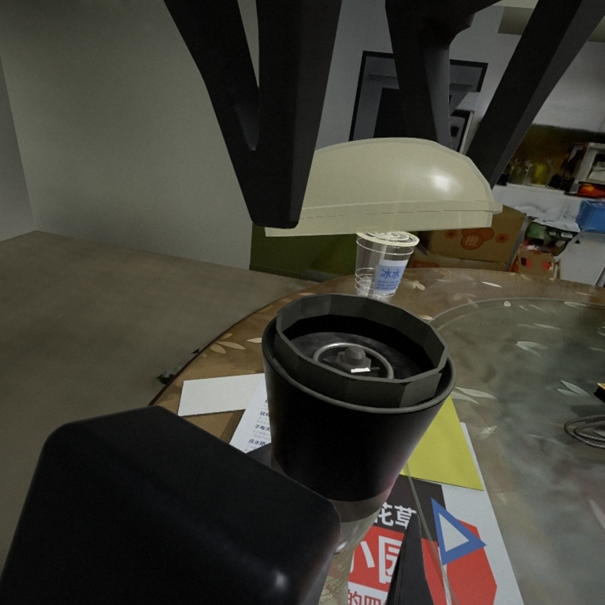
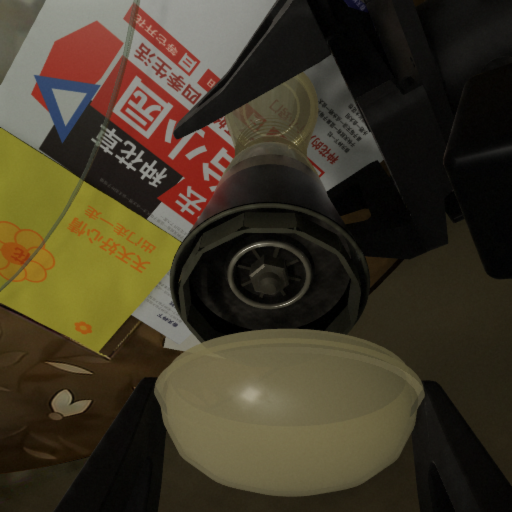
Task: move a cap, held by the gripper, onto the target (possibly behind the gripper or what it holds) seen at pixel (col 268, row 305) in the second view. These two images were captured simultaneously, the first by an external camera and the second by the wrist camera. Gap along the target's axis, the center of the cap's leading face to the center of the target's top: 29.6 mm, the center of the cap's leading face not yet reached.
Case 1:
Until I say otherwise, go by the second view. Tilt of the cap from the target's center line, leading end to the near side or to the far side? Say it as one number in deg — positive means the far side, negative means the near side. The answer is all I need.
-17

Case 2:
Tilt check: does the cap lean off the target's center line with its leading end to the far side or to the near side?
Near side

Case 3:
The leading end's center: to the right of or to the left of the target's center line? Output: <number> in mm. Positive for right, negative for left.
+4.3

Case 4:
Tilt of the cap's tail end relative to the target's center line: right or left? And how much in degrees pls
0°

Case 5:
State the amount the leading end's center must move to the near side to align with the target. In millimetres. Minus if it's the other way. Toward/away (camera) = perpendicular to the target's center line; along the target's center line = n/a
-0.6

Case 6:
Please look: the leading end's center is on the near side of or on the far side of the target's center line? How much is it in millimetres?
0.6 mm to the near side

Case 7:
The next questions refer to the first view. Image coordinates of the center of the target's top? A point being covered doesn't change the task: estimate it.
(360, 328)

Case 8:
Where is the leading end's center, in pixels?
(371, 232)

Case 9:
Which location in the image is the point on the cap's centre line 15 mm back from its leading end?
(371, 170)

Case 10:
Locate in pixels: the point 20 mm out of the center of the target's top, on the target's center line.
(374, 265)

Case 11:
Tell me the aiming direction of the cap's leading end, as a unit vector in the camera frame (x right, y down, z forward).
[0.04, 0.98, 0.18]

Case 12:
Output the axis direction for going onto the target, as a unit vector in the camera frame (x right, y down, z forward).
[-0.12, 0.90, 0.42]

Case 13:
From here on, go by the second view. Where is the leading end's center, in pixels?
(286, 388)

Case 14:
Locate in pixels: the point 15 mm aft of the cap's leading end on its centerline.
(287, 458)

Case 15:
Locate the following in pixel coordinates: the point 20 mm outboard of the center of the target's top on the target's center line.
(268, 358)

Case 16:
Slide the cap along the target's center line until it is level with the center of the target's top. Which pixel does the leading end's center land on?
(284, 303)

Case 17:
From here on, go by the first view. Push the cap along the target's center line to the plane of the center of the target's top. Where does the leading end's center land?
(351, 331)

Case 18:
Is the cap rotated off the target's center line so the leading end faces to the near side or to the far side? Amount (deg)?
13° to the near side

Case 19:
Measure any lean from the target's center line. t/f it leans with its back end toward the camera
false
